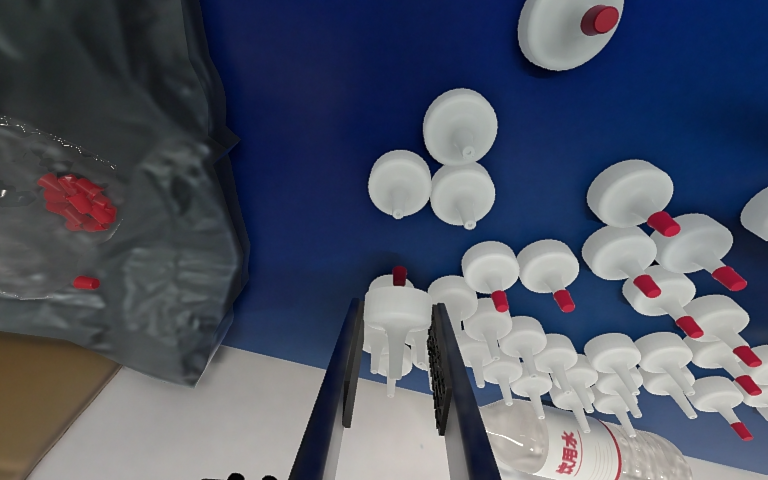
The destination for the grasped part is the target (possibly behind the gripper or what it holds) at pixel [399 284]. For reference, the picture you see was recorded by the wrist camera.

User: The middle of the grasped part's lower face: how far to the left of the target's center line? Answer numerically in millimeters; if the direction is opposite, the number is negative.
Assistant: 0.1

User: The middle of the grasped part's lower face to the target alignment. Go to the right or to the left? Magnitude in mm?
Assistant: right, 0.1 mm

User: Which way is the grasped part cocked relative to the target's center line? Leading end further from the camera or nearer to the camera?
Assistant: nearer

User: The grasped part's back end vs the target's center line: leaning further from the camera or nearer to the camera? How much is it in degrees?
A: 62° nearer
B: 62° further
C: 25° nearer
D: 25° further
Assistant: D
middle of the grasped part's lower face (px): (398, 297)
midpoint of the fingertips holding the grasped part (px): (396, 322)
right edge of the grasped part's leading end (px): (431, 299)
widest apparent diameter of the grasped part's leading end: 66 px
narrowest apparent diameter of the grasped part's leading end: 21 px
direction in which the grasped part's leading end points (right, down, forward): [0.06, -0.87, 0.48]
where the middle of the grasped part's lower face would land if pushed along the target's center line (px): (398, 284)
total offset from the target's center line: 0.2 mm
